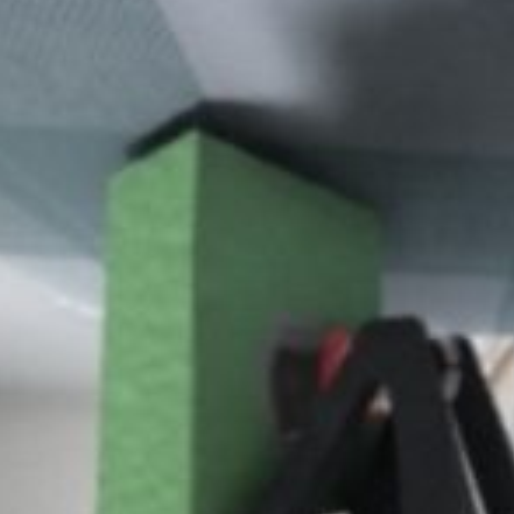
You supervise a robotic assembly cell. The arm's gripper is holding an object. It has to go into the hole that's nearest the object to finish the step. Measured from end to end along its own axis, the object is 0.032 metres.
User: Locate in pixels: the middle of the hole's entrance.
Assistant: (312,382)
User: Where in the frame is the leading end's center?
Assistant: (349,378)
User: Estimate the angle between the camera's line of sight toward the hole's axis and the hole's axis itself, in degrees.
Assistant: 43°
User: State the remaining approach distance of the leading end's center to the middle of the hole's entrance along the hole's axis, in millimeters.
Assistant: 6 mm
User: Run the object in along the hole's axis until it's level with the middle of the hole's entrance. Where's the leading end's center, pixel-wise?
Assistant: (331,380)
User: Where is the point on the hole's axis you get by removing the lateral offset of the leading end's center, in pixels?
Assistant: (330,380)
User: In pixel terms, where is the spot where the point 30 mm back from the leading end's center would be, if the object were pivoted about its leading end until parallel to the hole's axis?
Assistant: (449,365)
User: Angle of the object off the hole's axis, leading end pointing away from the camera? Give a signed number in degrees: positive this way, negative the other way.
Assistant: 0
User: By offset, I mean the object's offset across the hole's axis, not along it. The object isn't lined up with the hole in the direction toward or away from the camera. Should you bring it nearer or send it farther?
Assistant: Nearer
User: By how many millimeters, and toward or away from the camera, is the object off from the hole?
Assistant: 6 mm away from the camera.
